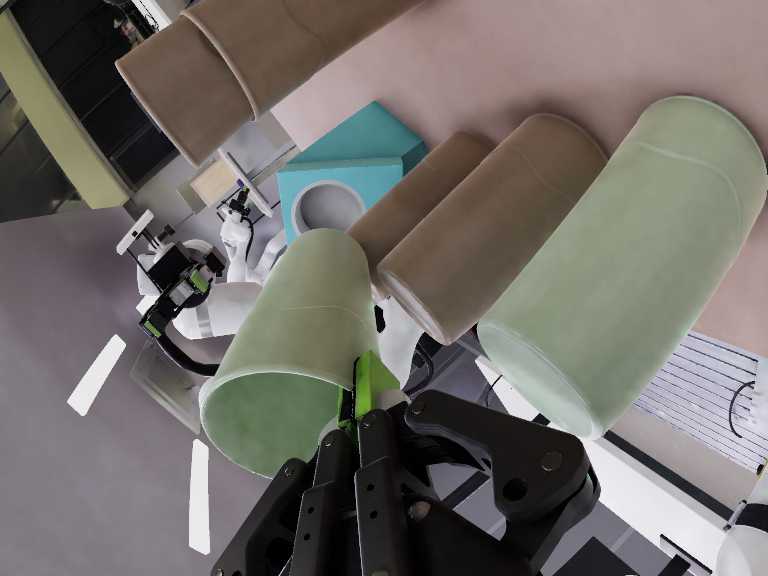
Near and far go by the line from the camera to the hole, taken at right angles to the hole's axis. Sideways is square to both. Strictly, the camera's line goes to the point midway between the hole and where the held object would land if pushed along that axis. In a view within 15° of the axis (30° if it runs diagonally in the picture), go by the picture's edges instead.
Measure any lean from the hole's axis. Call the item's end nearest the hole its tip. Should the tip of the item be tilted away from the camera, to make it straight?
Yes

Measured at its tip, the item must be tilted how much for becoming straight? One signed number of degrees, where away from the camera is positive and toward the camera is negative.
+1.9°

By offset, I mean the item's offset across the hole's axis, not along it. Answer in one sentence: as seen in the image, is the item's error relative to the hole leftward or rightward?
Its error is rightward.

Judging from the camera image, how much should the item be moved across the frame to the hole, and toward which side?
11.0 mm toward the left

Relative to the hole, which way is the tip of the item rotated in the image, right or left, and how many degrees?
Left, 1.9 degrees

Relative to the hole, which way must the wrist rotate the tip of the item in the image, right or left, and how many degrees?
Right, 1.9 degrees
